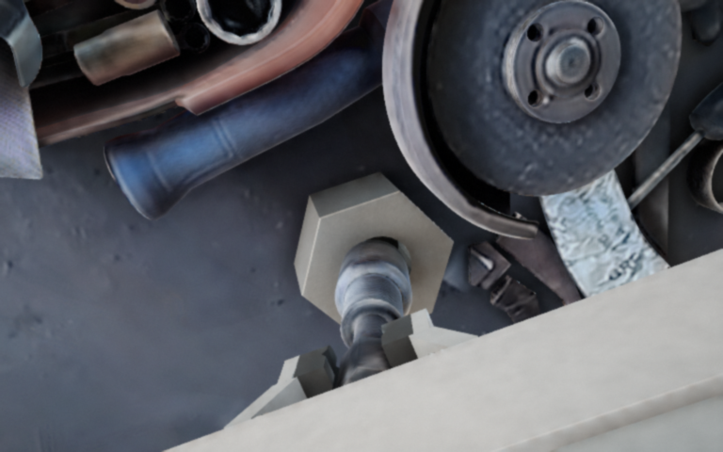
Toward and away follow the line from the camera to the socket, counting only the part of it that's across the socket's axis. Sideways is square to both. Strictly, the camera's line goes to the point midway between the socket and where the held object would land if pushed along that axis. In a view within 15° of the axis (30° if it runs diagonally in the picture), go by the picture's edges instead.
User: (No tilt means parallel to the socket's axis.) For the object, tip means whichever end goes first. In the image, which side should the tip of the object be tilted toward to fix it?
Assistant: Left
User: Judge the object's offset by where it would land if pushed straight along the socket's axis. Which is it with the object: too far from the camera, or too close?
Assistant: Too close to the camera, 1.7 mm.
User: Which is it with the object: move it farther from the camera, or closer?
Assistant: Move it farther from the camera, 1.7 mm.
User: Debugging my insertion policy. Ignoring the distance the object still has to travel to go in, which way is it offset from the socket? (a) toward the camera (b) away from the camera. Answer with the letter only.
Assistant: a
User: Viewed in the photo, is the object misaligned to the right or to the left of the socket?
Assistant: Left
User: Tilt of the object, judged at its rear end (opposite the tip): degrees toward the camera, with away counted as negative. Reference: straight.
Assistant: 11°
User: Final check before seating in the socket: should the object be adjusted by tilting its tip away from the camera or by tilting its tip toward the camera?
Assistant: It should be adjusted by tilting its tip 11° toward the camera.
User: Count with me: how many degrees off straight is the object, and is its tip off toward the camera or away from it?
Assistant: 11 degrees, away from the camera.
